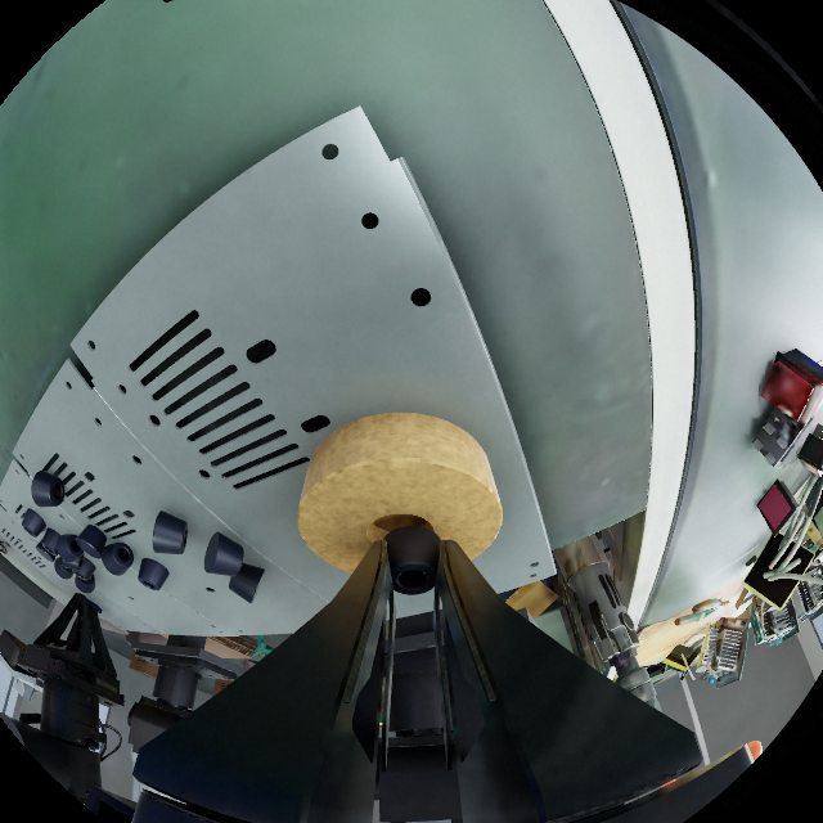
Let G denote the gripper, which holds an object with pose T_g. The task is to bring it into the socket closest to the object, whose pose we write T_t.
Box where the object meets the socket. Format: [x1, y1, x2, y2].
[320, 460, 490, 630]
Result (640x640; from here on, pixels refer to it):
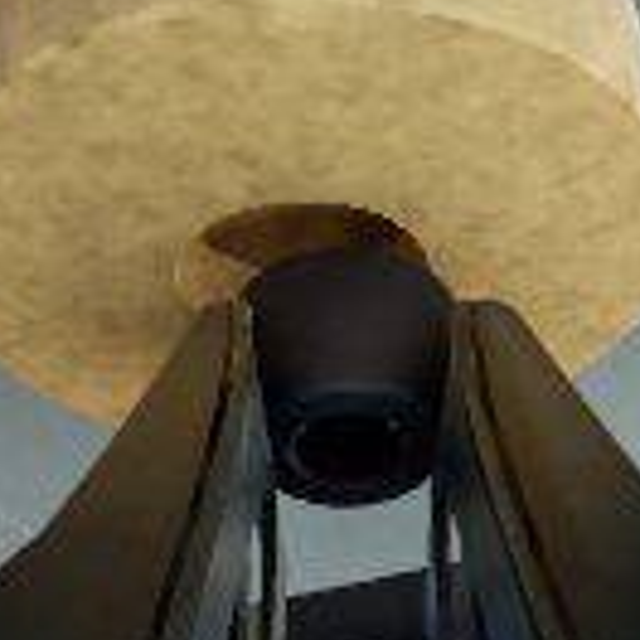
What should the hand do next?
Tilt the object's rear end 13° farther from the camera, pivoting on its leading end. Move the object 3.0 mm left and 3.0 mm closer to the camera. Then slide it straight in.
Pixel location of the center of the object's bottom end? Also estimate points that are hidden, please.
(343, 330)
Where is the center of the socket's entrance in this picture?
(302, 278)
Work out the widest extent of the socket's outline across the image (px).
253 px
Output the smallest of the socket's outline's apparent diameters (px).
142 px
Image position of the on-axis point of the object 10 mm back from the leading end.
(347, 425)
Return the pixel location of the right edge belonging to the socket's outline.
(429, 272)
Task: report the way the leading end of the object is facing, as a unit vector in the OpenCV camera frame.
[-0.03, -0.38, 0.92]
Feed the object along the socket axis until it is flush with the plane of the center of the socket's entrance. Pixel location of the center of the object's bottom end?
(341, 298)
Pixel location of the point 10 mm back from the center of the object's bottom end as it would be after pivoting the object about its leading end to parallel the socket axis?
(349, 442)
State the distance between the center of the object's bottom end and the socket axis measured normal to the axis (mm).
4.2 mm
